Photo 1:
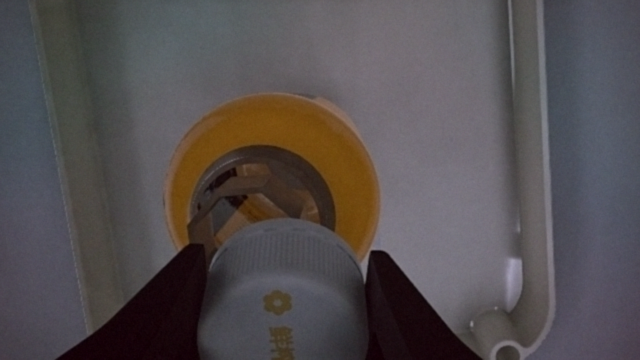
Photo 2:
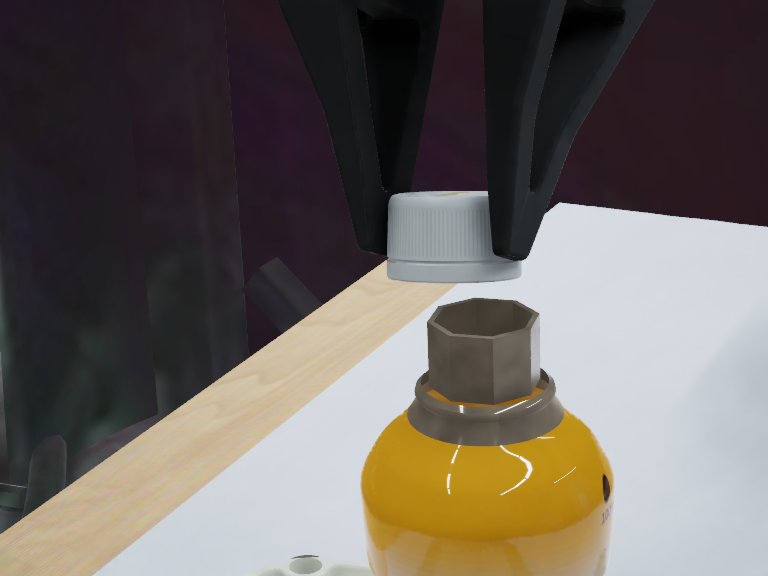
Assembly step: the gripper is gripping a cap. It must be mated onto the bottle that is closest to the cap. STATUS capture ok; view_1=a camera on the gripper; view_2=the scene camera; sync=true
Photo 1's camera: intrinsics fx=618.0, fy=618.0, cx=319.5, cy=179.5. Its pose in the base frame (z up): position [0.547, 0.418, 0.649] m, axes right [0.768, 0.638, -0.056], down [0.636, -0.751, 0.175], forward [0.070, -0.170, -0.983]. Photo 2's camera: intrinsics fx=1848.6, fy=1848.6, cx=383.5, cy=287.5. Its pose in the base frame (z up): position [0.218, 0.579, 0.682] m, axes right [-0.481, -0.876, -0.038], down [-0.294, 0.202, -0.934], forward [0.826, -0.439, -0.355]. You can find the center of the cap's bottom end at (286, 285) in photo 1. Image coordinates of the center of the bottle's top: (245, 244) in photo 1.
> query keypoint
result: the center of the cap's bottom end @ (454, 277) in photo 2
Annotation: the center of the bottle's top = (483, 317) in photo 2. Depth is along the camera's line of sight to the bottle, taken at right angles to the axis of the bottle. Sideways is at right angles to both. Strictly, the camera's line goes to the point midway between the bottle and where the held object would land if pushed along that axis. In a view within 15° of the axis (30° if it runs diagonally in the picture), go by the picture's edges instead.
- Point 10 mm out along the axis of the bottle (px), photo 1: (236, 258)
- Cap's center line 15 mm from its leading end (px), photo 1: (283, 333)
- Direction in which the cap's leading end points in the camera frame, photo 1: [-0.02, -0.42, 0.91]
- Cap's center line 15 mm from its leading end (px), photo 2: (453, 212)
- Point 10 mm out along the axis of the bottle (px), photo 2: (482, 276)
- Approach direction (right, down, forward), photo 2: [0.04, 0.93, 0.35]
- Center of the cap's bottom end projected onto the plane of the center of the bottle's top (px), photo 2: (454, 303)
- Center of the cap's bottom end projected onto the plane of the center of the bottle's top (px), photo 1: (289, 274)

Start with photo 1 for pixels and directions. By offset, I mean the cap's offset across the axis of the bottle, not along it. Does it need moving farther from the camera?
No.

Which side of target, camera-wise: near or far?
Far.

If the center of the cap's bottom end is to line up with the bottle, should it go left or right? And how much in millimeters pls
Left, 11.1 mm

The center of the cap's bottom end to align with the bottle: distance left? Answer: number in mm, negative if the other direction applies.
11.1

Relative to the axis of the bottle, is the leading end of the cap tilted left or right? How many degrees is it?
Left, 9.8°

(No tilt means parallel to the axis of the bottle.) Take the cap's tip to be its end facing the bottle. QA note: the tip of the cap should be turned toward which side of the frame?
Right

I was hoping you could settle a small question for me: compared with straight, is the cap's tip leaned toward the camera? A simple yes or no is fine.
Yes

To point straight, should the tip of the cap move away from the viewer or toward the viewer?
away
